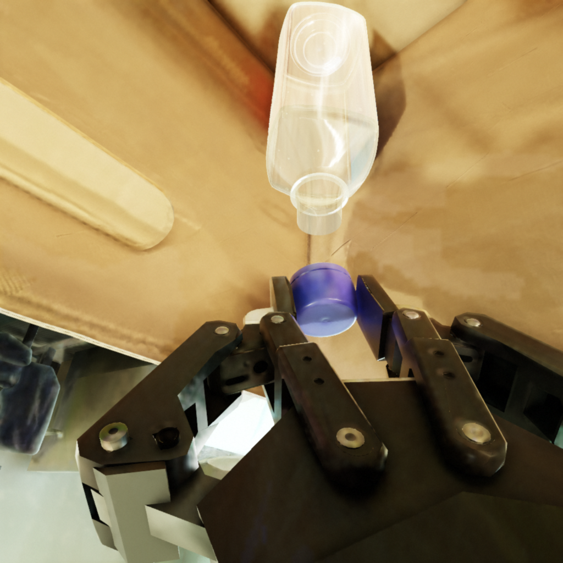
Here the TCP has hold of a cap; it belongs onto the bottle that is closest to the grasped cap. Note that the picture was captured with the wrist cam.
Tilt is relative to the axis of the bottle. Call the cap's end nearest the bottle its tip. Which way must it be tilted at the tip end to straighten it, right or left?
right
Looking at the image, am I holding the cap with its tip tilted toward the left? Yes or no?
Yes
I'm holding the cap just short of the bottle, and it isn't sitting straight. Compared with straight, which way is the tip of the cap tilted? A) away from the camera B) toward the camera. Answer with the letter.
A
